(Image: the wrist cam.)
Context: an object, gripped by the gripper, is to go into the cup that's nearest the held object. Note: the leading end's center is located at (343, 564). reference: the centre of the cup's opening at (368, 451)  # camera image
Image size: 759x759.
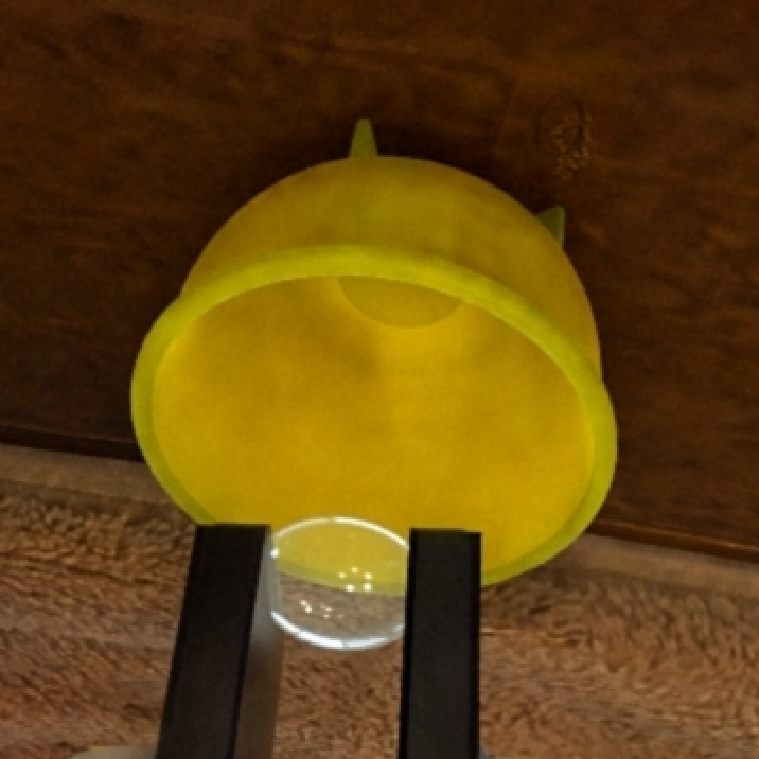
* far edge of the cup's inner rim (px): (343, 581)
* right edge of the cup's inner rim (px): (587, 493)
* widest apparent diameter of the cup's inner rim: 449 px
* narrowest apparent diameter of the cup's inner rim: 301 px
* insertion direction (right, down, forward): [0.14, -0.79, 0.60]
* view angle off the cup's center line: 48°
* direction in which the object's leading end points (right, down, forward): [0.06, -0.77, 0.64]
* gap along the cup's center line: 21.5 mm
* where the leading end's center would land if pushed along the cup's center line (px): (370, 424)
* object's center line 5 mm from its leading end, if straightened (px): (336, 600)

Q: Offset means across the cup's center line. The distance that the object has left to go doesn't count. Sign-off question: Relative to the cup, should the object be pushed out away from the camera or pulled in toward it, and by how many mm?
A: Out away from the camera, 4.9 mm

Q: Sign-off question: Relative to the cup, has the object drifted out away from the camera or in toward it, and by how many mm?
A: In toward the camera, 4.9 mm

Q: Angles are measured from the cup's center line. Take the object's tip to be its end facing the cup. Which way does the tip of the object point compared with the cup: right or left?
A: Left

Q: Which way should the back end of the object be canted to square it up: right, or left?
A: It should be canted left.

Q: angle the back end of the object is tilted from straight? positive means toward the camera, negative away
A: +3°

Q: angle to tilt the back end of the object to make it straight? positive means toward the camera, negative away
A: -3°
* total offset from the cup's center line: 4.9 mm
